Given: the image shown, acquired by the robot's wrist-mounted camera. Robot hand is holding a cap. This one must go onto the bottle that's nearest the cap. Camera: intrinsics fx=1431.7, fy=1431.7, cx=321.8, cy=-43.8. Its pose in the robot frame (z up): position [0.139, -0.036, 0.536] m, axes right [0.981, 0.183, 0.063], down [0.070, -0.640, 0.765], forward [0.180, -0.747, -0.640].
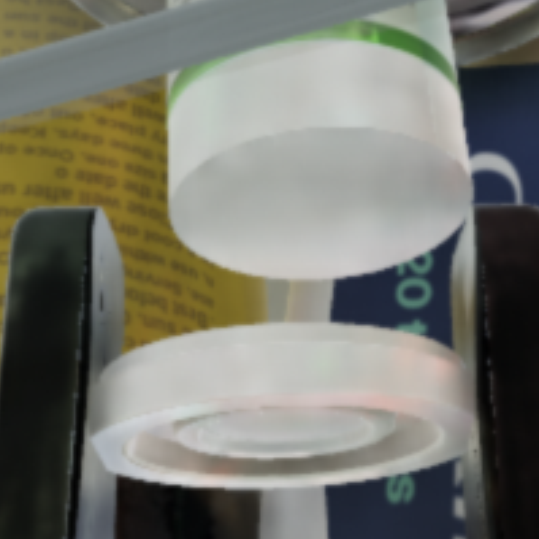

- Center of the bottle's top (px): [322, 210]
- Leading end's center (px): [283, 377]
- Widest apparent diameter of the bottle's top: 306 px
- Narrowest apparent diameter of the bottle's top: 153 px
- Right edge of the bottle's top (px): [475, 200]
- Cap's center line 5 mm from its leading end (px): [284, 437]
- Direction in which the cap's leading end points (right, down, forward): [-0.04, -0.85, 0.52]
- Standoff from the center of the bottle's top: 17 mm
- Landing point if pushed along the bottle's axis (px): [274, 201]

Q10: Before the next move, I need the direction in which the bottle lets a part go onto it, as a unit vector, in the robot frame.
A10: [0.00, 0.00, -1.00]

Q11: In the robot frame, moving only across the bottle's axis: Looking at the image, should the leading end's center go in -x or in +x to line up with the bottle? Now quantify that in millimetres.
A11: 5 mm +x

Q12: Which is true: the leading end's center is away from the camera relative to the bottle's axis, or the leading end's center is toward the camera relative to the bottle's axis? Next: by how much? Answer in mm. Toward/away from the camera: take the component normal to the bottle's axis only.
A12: 2 mm toward

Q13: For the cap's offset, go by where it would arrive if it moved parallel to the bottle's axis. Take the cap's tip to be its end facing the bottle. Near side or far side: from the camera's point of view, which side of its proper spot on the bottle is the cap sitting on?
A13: Near side

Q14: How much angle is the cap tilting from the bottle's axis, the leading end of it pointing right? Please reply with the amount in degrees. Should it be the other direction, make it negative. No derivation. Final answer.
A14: 1

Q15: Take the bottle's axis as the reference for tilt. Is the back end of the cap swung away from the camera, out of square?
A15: Yes

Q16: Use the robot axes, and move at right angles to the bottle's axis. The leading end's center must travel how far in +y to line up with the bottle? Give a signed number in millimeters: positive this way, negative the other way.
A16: -1

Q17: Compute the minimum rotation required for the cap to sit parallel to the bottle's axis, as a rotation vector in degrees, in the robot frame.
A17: [-8, 0, 0]

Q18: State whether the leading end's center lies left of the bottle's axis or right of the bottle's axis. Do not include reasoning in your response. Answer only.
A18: Left

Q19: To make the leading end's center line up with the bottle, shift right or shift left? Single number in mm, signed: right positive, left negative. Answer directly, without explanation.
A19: 4
